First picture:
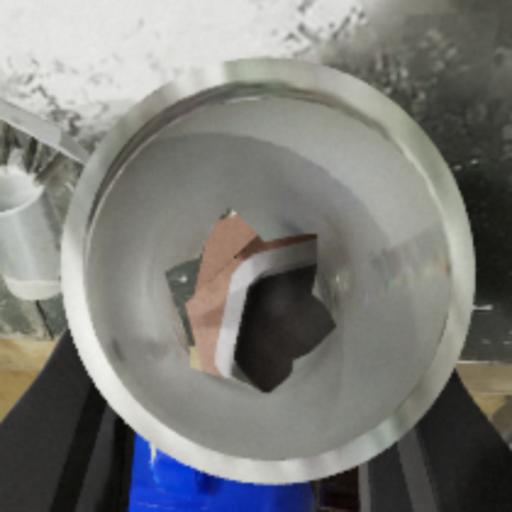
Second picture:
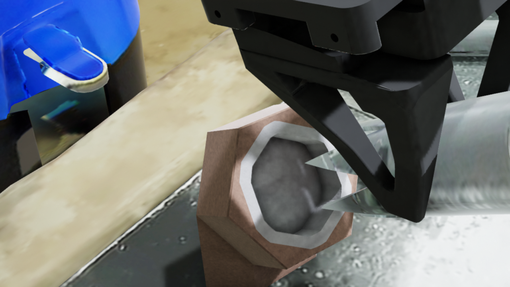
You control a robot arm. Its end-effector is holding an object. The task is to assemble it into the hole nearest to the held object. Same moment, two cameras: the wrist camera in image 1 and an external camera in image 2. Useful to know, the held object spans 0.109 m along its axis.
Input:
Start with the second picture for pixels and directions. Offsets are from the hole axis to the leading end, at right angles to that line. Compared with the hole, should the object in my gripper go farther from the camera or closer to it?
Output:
It should go closer to the camera.
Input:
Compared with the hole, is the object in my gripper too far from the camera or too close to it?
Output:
It's too far from the camera.
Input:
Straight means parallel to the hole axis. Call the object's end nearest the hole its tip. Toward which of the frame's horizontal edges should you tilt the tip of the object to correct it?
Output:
Toward the top edge
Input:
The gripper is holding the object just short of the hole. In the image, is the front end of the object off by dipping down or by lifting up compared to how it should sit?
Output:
down
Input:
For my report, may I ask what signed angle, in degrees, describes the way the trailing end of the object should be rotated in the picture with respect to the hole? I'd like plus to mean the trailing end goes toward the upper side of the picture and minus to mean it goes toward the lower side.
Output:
-3.3°
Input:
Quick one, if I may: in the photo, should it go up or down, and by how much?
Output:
Down, 4 mm
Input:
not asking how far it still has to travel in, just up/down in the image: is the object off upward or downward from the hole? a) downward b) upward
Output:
b
